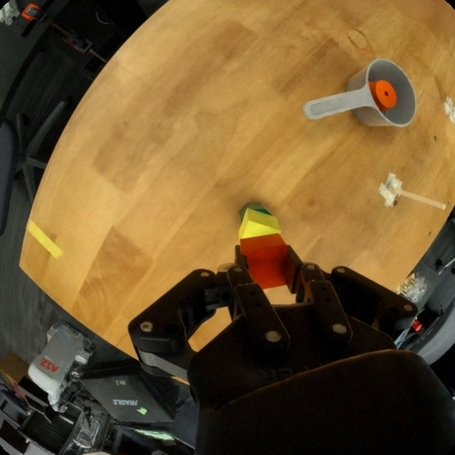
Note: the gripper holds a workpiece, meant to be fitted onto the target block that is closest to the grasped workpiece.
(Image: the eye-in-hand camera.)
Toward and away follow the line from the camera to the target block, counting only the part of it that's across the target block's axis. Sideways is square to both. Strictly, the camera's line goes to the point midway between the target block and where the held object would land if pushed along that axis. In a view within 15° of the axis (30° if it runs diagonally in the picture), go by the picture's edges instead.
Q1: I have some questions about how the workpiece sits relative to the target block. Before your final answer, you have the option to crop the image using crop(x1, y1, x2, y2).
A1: crop(210, 200, 310, 300)
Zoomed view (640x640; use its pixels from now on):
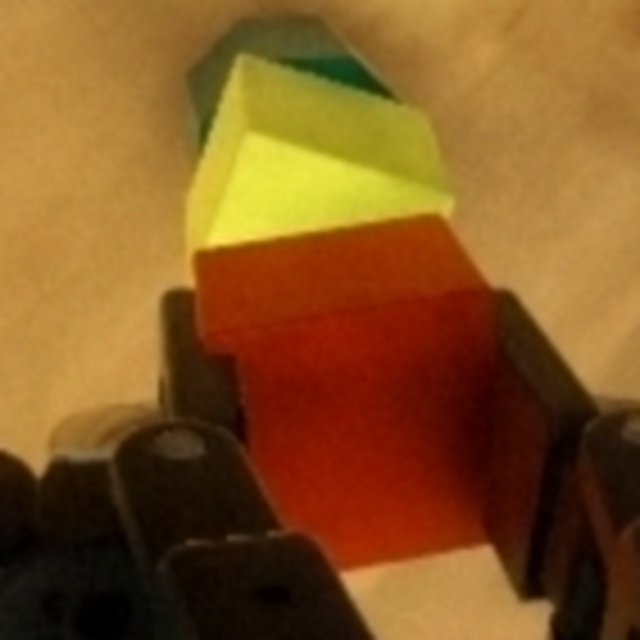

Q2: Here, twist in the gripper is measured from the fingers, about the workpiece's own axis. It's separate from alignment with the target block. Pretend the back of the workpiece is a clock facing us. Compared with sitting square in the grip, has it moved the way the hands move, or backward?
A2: It has moved backward, 9°.

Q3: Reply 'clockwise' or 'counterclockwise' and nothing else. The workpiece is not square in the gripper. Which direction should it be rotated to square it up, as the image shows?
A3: clockwise

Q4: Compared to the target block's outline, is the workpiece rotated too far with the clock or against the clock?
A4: against

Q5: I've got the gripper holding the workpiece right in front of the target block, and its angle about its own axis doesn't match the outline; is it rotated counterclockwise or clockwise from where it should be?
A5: It's rotated 27° counterclockwise from where it should be.

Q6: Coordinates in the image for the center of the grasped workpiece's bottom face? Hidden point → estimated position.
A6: [331, 343]

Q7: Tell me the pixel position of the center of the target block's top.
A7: [321, 249]

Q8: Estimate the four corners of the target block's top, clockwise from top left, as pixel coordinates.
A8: [245, 128], [459, 195], [391, 361], [182, 302]

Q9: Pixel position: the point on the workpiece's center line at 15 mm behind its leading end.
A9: [351, 393]

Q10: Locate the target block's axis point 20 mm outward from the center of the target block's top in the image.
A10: [345, 300]

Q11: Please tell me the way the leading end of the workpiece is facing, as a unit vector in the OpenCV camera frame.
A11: [-0.02, -0.28, 0.96]

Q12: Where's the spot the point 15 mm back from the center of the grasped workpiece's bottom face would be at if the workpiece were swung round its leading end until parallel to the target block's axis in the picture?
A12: [352, 395]

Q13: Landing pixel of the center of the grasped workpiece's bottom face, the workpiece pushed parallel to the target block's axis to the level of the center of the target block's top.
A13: [296, 257]
